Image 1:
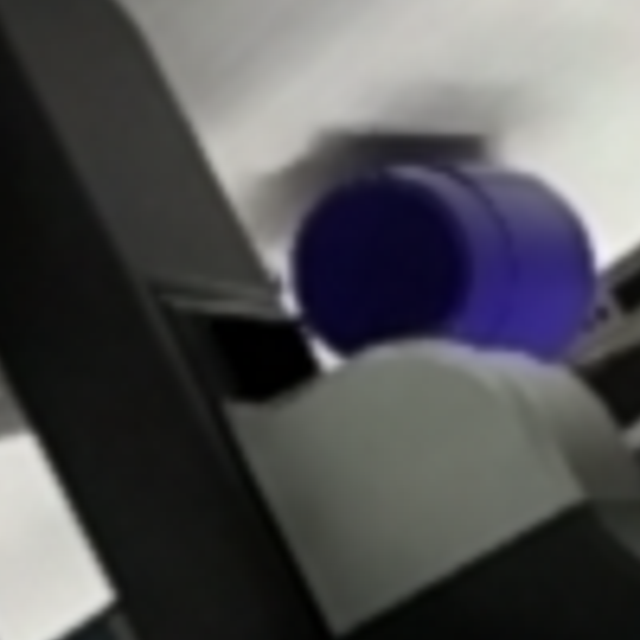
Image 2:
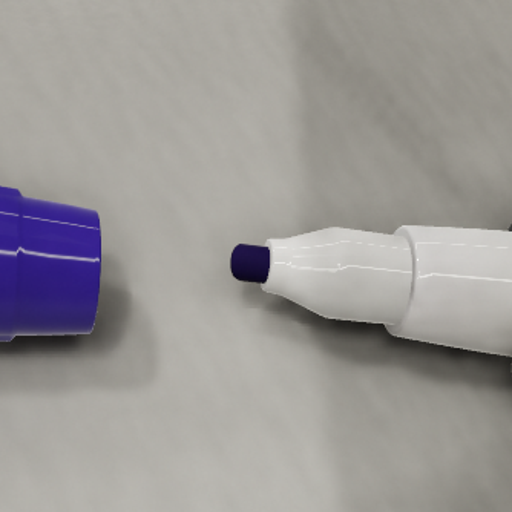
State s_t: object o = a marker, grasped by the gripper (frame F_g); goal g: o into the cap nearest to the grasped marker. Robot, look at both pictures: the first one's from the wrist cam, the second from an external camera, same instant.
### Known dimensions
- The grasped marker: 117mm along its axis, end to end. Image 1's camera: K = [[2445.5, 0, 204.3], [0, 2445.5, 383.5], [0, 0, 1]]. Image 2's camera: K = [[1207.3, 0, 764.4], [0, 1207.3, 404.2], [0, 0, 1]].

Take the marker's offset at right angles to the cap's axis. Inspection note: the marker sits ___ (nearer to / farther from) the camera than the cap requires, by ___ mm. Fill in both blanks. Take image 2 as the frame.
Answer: Farther from, 1.9 mm

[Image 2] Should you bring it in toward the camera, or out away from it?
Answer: In toward the camera

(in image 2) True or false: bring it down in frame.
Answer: True
